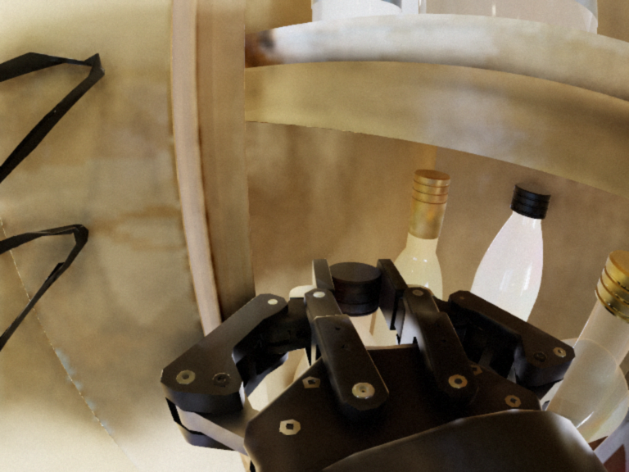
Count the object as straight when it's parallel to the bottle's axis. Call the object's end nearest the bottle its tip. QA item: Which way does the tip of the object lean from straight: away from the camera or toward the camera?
The tip leans 10° toward the camera.
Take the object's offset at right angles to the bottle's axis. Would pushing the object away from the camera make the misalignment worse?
No
